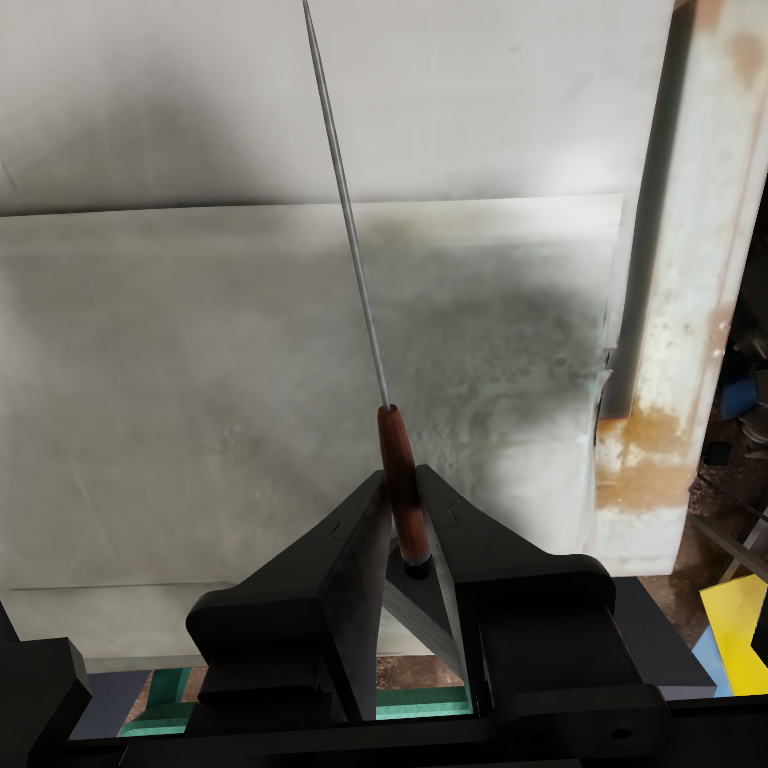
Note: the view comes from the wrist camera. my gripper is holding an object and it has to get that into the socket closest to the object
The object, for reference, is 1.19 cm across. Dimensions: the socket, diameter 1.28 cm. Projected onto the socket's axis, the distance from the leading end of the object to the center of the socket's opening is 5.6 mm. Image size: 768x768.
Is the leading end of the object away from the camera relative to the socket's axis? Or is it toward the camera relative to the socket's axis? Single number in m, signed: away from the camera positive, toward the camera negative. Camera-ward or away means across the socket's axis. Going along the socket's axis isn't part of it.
+0.0014
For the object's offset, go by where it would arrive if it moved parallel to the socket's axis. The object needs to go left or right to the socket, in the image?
Right
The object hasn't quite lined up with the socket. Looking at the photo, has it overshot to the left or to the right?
It has overshot to the left.
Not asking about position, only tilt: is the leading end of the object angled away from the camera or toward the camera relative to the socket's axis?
toward
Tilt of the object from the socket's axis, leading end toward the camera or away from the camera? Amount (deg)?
15° toward
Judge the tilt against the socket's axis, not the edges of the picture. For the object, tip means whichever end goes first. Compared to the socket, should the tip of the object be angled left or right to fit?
Left.
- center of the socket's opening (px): (417, 562)
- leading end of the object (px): (416, 553)
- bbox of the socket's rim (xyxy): [401, 547, 433, 579]
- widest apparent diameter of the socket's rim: 33 px
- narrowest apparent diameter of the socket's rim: 31 px
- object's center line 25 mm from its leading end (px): (408, 510)
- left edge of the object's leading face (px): (402, 553)
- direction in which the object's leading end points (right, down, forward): [0.17, 0.85, 0.51]
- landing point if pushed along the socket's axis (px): (416, 559)
